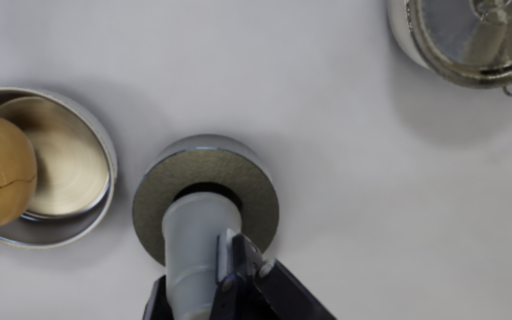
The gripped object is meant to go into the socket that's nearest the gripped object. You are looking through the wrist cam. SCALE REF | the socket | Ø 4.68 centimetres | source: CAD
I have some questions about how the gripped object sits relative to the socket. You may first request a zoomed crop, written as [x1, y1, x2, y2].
[80, 100, 300, 320]
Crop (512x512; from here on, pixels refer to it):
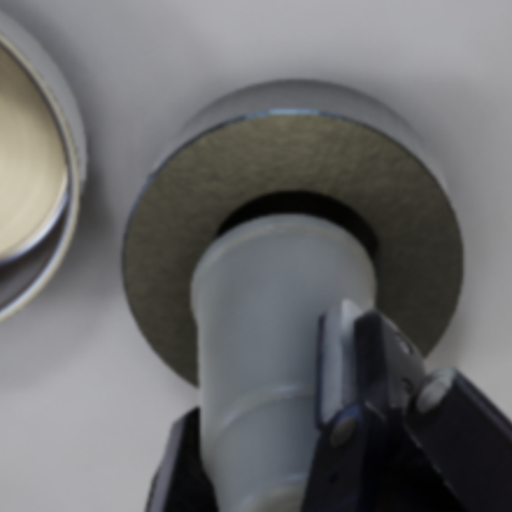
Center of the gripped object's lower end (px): (284,285)
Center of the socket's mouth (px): (295,272)
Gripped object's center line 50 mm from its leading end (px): (296,441)
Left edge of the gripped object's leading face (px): (191,285)
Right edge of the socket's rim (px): (384,279)
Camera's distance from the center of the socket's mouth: 23.3 cm
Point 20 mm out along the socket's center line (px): (292,311)
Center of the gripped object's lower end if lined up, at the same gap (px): (294,285)
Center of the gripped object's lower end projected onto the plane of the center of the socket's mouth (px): (285,272)
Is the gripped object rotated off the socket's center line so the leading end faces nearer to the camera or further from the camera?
Nearer
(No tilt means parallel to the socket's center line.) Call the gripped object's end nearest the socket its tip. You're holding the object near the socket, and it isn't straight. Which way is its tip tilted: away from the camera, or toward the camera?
toward
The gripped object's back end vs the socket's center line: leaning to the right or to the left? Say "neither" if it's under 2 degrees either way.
Right
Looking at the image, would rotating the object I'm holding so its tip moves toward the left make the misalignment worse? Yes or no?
Yes
